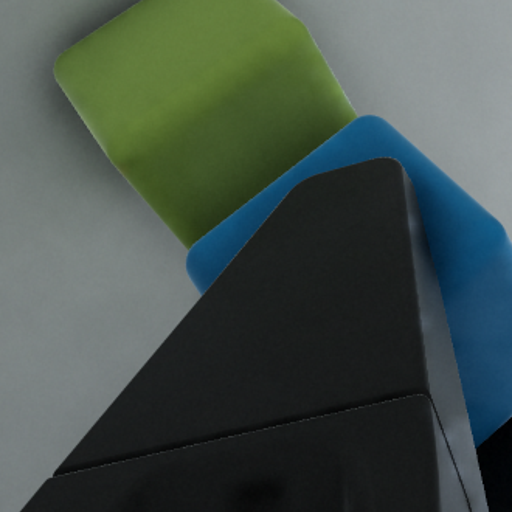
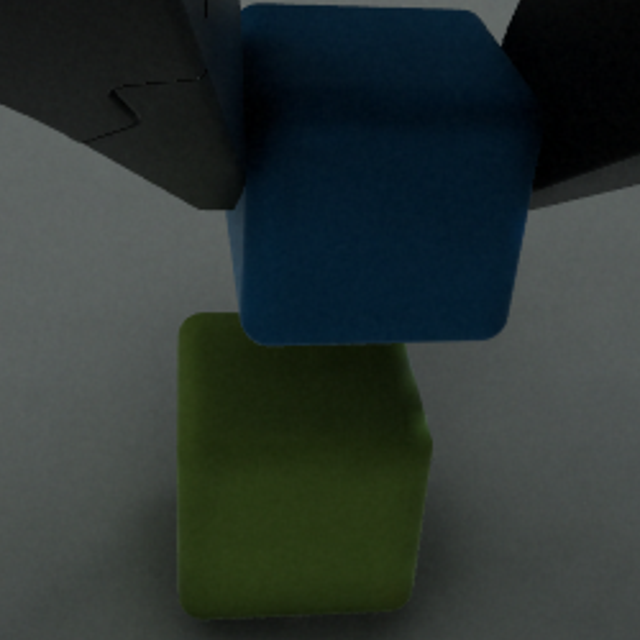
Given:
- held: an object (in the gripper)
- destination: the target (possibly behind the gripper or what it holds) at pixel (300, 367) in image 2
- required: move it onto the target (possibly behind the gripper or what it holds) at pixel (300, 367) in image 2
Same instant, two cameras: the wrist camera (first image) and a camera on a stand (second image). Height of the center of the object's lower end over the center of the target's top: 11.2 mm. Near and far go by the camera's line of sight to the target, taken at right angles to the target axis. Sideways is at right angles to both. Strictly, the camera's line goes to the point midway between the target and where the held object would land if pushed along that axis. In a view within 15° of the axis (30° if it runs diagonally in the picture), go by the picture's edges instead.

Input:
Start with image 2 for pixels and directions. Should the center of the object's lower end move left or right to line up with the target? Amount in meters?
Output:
0.005 m left

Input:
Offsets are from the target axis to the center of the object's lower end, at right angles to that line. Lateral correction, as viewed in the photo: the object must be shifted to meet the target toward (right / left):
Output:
Left

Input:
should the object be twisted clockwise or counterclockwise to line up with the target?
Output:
clockwise

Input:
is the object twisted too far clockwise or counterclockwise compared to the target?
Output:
counterclockwise

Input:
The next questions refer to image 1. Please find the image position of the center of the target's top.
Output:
(264, 164)

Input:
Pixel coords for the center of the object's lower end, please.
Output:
(325, 243)

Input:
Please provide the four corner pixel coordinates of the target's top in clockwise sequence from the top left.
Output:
(112, 157), (303, 23), (388, 170), (229, 292)

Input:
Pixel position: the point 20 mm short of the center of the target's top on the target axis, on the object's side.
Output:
(344, 253)

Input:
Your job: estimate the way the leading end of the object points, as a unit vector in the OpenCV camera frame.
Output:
[-0.57, -0.47, 0.67]

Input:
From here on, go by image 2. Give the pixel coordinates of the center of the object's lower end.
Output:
(357, 282)

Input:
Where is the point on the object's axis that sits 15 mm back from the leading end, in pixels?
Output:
(370, 154)

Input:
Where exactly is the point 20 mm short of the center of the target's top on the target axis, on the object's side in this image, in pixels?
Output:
(309, 207)

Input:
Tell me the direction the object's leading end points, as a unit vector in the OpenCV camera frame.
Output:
[-0.09, 0.84, 0.53]

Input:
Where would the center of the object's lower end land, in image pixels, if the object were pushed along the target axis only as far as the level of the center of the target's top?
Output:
(349, 368)

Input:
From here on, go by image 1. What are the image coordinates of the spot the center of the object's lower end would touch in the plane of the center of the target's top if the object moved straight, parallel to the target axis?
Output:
(283, 195)

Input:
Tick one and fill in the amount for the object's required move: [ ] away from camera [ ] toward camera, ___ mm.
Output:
Toward camera, 5 mm

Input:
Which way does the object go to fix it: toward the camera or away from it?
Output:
Toward the camera, 5 mm.
